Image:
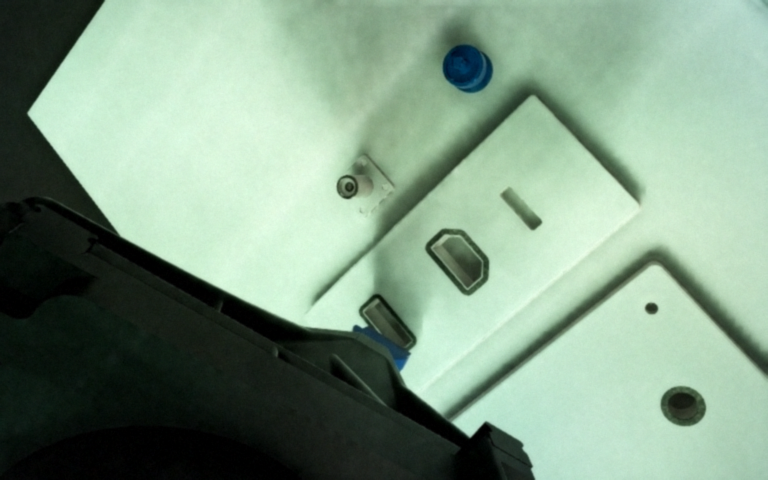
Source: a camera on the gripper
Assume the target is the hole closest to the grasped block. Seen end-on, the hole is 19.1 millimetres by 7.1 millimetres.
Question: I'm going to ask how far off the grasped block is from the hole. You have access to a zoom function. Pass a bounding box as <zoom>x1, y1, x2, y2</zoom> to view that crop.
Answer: <zoom>320, 260, 450, 390</zoom>
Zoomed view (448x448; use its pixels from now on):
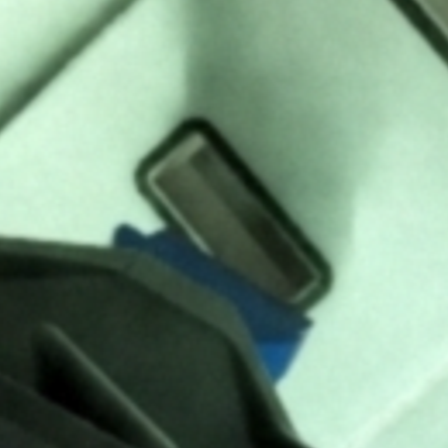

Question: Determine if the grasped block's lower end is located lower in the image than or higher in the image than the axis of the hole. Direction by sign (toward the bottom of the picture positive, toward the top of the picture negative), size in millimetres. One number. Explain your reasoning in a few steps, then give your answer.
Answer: Leading end at [225, 300], hole at [231, 227]
Gap along the axis ≈ 8.9 mm
Pushed straight in, it lands at [254, 279]
Its miss has a component of 50.3 px toward the bottom of the picture
Scale that way ≈ 9.3 px/mm
Offset = 50.3 / 9.3 = 5.4 mm
Answer: 5.4

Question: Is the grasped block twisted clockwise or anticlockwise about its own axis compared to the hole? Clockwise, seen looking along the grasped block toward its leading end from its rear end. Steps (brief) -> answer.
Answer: Across its leading end, its midline runs from [151, 253] to [300, 349]
Matched to the hole, that would run from [169, 230] to [282, 372]
So it's rolled about 20° anticlockwise
Answer: anticlockwise
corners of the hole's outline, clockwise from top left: [150, 178], [195, 136], [313, 276], [266, 317]
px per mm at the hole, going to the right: 8.9
